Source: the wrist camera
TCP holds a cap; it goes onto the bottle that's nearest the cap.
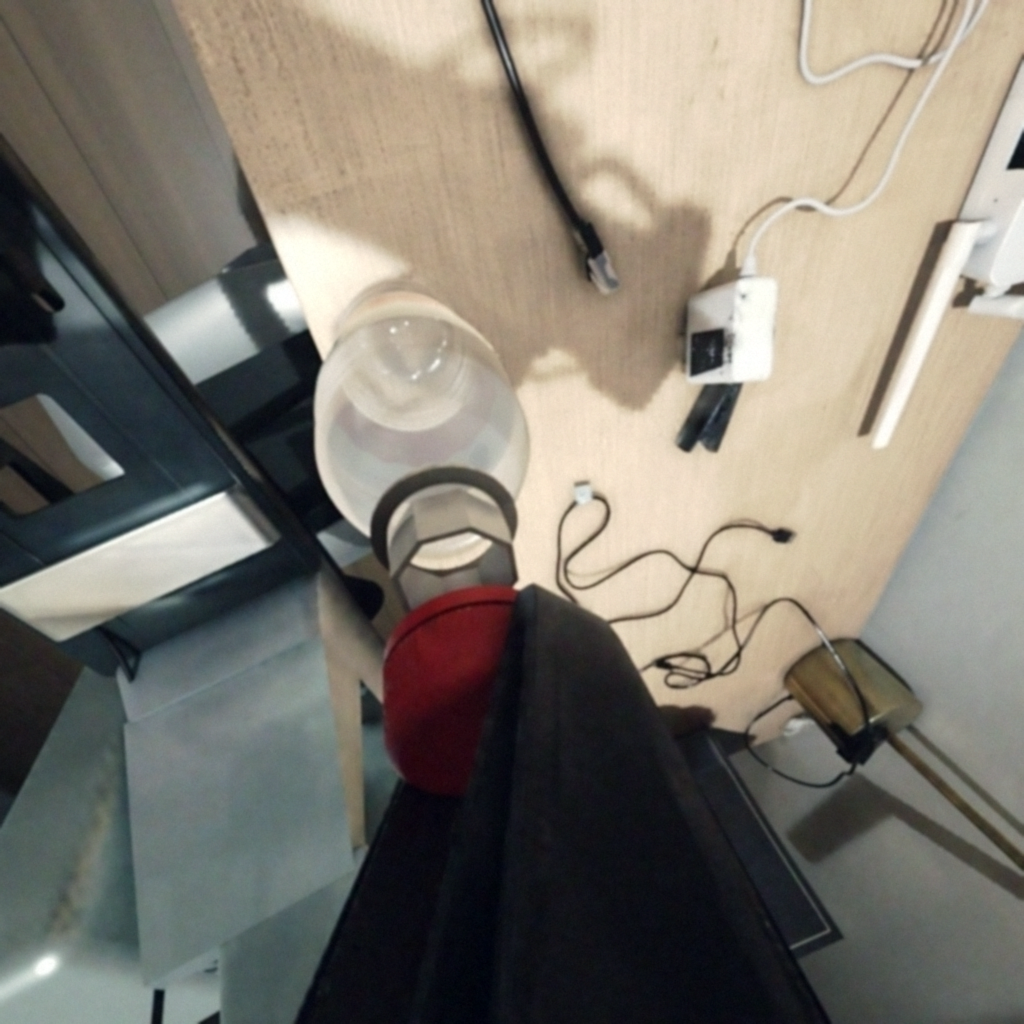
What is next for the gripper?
Tilt the cap's back end 2° right and 2° to the far side, pivoting on its leading end. Shift the cap 0.39 cm to the near side. Then guide it straight on.
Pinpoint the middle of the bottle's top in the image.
(458, 579)
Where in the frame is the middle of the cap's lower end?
(475, 652)
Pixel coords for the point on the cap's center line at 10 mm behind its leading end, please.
(485, 703)
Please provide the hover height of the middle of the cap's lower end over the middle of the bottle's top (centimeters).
1.46 cm
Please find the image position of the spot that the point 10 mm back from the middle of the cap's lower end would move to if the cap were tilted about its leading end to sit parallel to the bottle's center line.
(488, 703)
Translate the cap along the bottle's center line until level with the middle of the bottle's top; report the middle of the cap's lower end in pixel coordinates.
(461, 593)
